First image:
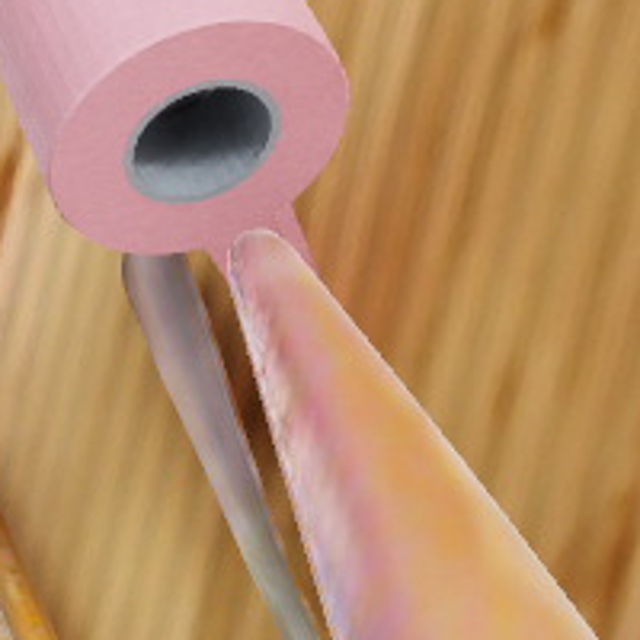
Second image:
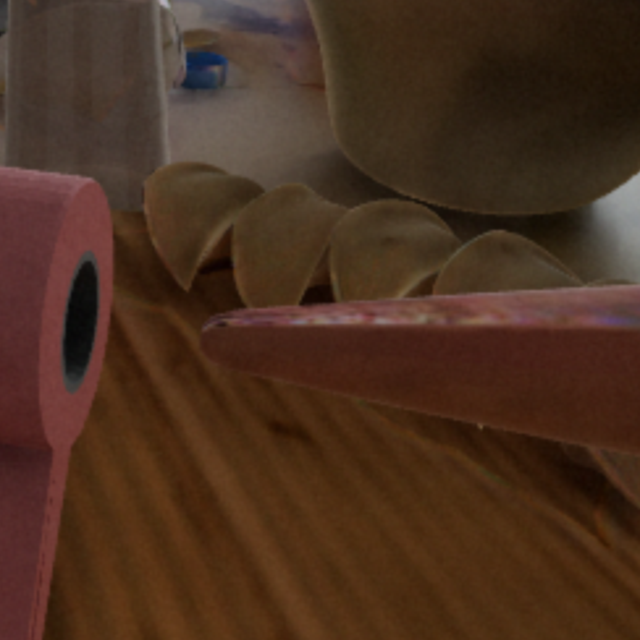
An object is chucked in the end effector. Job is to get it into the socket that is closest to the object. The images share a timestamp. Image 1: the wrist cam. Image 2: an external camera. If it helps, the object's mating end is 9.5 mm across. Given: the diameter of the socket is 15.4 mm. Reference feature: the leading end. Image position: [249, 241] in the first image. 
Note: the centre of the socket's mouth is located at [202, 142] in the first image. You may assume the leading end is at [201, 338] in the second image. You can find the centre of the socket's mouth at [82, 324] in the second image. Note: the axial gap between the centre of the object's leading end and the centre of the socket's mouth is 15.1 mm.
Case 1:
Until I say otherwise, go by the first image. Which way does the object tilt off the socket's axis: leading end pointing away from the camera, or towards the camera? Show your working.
Leading end at [249, 241]
30 mm back along its center line: [359, 457]
If it were straight, that would be at [364, 471]
The difference has a component of 14.0 px towards the camera
At about 5.87 px/mm, that's 14.0 / 5.87 = 2.4 mm
Its tail end leans asin(2.4 / 30) = 5° that way, so its leading end points away from the camera
=> Away
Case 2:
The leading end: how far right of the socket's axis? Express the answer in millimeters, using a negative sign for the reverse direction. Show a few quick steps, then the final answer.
Leading end at [249, 241], socket at [202, 142]
Gap along the axis ≈ 15.1 mm
Pushed straight in, it lands at [198, 140]
Its miss has a component of 3.1 px left
Scale that way ≈ 9.54 px/mm
Offset = 3.1 / 9.54 = 0.3 mm
=> -0.3
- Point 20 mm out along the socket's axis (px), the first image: [270, 277]
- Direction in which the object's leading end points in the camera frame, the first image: [-0.35, -0.62, 0.70]
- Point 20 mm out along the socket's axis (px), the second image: [239, 349]
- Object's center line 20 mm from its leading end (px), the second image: [369, 350]
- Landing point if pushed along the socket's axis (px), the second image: [82, 319]
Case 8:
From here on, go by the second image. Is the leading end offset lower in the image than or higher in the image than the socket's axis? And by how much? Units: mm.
0.6 mm higher
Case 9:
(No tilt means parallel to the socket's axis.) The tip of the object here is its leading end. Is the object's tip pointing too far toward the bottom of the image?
Yes
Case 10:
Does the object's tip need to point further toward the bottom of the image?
No
